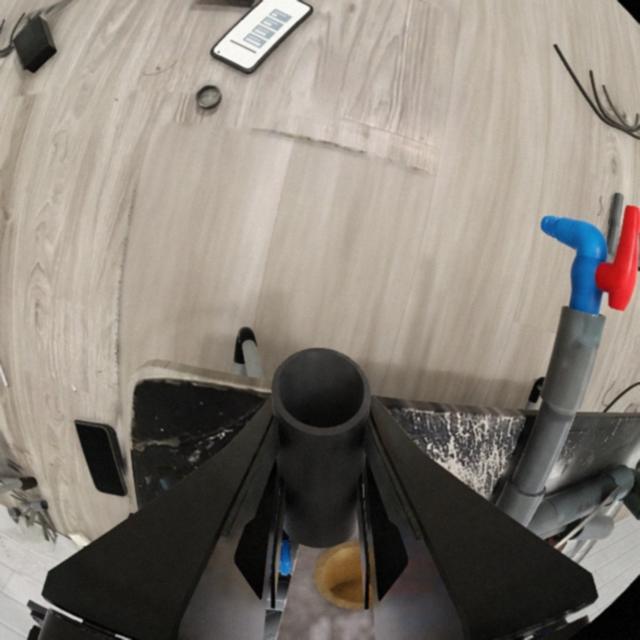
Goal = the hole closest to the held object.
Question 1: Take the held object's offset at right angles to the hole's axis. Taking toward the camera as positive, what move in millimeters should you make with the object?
2.5 mm
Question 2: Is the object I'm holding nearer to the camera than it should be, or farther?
It's farther than it should be.
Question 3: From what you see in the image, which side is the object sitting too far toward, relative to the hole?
The left
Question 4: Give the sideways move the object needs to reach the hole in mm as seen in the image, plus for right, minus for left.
+15.7 mm
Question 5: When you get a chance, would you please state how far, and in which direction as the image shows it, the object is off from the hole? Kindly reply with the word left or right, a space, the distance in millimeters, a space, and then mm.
left 15.7 mm
